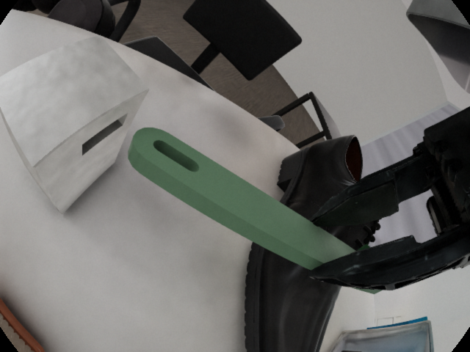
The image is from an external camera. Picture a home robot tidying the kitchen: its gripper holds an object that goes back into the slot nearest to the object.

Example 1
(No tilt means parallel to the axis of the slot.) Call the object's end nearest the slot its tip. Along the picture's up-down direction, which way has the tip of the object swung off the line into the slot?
Downward
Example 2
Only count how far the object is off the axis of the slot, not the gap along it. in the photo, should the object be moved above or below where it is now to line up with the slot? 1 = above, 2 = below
2
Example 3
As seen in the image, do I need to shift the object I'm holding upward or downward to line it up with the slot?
downward
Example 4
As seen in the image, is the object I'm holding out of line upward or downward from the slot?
upward
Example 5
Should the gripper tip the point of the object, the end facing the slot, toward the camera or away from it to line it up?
Toward the camera
